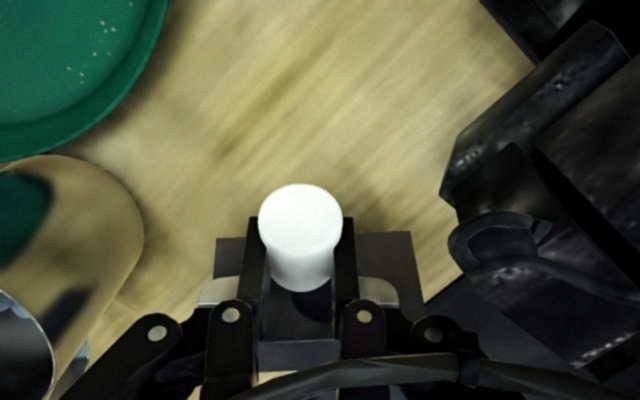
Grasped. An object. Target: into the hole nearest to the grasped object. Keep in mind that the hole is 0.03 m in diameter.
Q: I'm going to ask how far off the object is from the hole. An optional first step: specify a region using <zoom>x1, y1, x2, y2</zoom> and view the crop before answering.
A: <zoom>230, 120, 460, 350</zoom>
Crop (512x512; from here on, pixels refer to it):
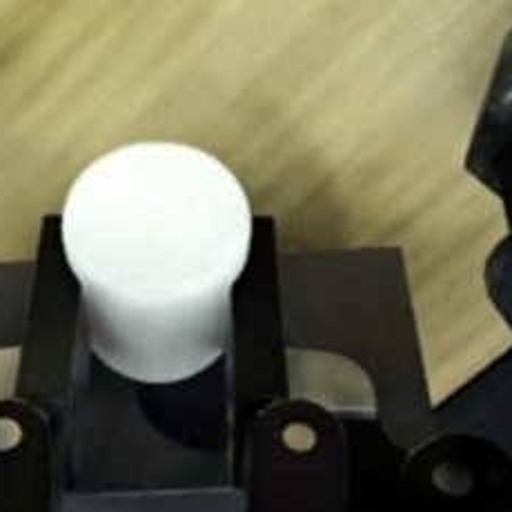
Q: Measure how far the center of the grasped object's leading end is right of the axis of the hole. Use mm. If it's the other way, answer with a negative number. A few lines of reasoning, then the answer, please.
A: Leading end at (158, 314), hole at (214, 369)
Gap along the axis ≈ 11.4 mm
Pushed straight in, it lands at (160, 342)
Its miss has a component of 55.2 px left
Scale that way ≈ 5.58 px/mm
Offset = 55.2 / 5.58 = 9.9 mm
Answer: -9.9
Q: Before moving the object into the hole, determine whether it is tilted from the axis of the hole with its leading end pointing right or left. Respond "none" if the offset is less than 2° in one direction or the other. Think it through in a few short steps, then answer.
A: Leading end at (158, 314)
30 mm back along its center line: (156, 220)
If it were straight, that would be at (155, 220)
The difference has a component of 1.4 px right
At about 6.79 px/mm, that's 1.4 / 6.79 = 0.2 mm
Its tail end leans asin(0.2 / 30) = 0° that way
Answer: none
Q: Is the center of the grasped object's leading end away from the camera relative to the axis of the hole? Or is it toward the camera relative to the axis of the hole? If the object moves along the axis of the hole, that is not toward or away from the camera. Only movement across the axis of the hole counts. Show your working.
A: Leading end at (158, 314), hole at (214, 369)
Gap along the axis ≈ 11.4 mm
Pushed straight in, it lands at (160, 342)
Its miss has a component of 26.4 px away from the camera
Scale that way ≈ 5.14 px/mm
Offset = 26.4 / 5.14 = 5.1 mm
Answer: Away
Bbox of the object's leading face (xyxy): [81, 248, 235, 385]
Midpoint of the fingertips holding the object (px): (158, 260)
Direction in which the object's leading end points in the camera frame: [-0.02, 0.57, 0.82]
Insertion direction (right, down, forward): [-0.02, 0.57, 0.82]
